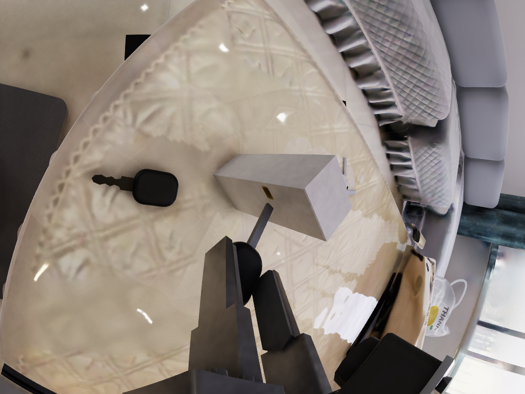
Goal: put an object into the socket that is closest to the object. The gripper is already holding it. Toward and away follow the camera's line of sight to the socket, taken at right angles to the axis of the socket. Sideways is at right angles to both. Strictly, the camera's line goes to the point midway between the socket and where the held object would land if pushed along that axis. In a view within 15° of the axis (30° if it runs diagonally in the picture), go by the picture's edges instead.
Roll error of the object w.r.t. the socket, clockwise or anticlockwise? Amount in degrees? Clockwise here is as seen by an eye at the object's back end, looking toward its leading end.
Can't tell exactly from this view: somewhere between 6 degrees clockwise and 41 degrees anticlockwise. I'd look again from closer, or from another side.
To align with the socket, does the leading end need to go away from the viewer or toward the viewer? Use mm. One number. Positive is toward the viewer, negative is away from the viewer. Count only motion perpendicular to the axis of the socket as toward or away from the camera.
-1.1
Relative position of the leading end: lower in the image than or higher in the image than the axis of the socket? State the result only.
Lower
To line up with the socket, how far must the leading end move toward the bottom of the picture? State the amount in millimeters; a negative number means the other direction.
-6.7
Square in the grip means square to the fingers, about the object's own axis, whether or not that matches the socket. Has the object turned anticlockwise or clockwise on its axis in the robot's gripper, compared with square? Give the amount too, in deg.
Unclear from this view: probably between 22 degrees clockwise and 25 degrees anticlockwise. I'd look again from closer, or from another side.
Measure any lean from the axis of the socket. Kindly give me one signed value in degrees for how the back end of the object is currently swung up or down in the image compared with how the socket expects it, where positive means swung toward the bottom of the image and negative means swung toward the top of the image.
+17°
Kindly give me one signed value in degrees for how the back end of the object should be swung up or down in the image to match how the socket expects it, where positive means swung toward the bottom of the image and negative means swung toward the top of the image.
-17°
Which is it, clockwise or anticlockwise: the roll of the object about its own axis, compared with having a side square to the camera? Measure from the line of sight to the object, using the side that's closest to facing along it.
Clockwise
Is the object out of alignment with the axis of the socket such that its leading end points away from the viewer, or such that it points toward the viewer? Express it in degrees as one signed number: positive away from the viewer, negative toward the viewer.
12
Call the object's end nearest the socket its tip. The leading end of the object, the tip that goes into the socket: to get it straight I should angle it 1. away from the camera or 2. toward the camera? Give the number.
2
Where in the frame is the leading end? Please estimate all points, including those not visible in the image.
x=270, y=205
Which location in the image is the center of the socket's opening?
x=267, y=192
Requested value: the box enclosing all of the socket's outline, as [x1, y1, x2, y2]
[262, 187, 272, 198]
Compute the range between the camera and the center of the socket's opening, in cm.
14.7 cm
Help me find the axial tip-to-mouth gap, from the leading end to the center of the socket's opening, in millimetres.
5.3 mm
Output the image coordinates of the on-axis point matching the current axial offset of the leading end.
x=261, y=198
